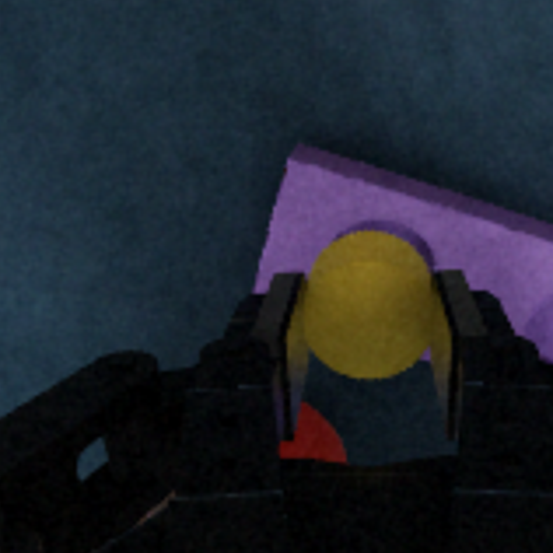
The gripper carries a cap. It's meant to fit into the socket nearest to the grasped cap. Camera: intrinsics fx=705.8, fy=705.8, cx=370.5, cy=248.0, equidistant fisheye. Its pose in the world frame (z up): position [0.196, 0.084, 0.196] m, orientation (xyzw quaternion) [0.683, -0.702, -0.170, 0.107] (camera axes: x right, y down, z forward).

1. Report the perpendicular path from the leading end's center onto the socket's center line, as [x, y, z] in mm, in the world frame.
[-9.7, 0.2, 0.0]
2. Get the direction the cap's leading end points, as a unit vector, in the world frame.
[-0.01, 0.07, -1.00]
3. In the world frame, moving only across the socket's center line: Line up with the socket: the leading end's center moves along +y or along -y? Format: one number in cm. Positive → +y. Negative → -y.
0.02
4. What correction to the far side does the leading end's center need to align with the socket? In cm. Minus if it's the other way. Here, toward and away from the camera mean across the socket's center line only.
0.96
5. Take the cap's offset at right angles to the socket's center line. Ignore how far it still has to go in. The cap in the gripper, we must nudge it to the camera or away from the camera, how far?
Away from the camera, 9.6 mm.
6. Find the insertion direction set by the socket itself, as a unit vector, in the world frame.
[0.00, 0.00, -1.00]
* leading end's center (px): [369, 288]
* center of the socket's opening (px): [379, 273]
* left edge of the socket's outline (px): [323, 263]
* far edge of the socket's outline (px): [370, 322]
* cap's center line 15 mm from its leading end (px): [368, 317]
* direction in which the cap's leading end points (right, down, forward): [0.01, -0.37, 0.93]
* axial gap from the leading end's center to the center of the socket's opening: 2.97 cm
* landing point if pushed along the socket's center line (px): [378, 241]
